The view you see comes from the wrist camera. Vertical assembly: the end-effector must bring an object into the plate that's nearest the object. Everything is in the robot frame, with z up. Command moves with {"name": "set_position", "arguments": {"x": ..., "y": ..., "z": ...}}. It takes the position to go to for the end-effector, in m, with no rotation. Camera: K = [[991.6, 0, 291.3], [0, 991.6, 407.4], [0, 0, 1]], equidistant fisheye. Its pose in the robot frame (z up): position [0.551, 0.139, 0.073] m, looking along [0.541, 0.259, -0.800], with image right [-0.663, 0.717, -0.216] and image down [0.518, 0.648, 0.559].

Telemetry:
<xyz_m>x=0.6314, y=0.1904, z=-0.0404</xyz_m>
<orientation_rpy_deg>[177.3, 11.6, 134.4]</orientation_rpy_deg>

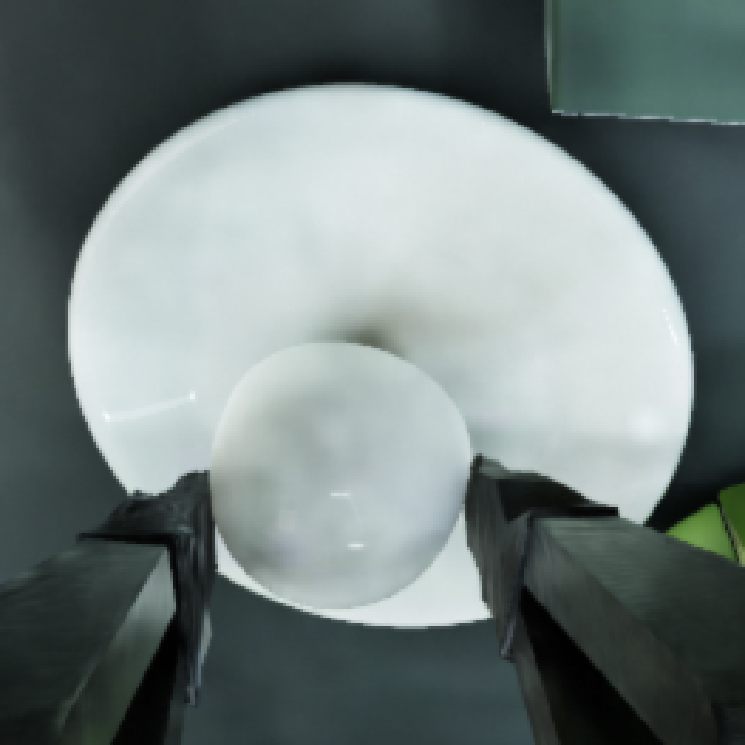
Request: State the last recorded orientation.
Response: [177.3, 11.6, 134.4]

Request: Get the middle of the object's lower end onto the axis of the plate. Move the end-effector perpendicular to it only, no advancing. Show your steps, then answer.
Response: Now at x=0.6314, y=0.1904, z=-0.0404
Move by x=-0.0033, y=-0.0013, z=0.0000
x: 0.6314 - 0.0033 = 0.6281
y: 0.1904 - 0.0013 = 0.1891
z: -0.0404 + 0.0000 = -0.0404
So: {"name": "set_position", "arguments": {"x": 0.6281, "y": 0.1891, "z": -0.0404}}
